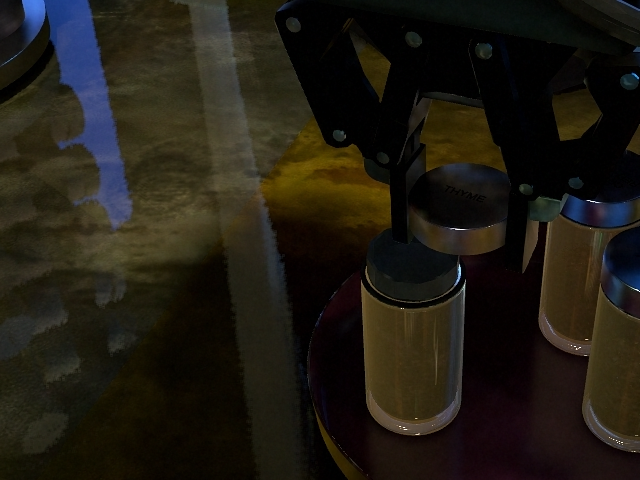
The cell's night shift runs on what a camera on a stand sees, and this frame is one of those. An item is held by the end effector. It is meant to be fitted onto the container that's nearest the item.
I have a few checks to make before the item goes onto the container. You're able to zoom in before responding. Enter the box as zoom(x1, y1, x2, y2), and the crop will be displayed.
zoom(220, 30, 590, 400)
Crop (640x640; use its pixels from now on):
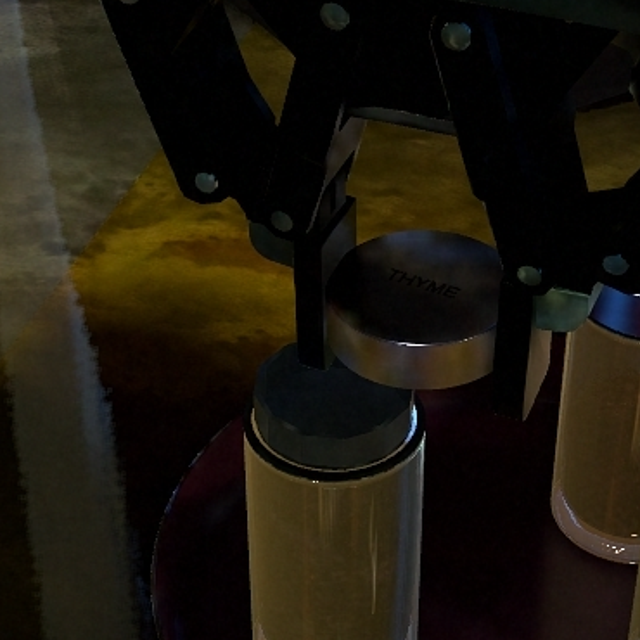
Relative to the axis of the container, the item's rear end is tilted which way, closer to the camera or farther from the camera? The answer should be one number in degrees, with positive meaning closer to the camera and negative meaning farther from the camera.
0
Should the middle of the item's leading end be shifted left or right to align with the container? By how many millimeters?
Left, 20 mm
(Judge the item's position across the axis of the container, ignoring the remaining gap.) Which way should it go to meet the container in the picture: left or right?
Left
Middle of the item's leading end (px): (422, 328)
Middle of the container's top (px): (333, 385)
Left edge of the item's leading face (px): (326, 329)
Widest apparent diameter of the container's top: 159 px
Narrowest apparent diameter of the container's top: 103 px
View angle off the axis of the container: 50°
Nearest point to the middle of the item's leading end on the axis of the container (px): (333, 332)
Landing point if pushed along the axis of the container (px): (420, 381)
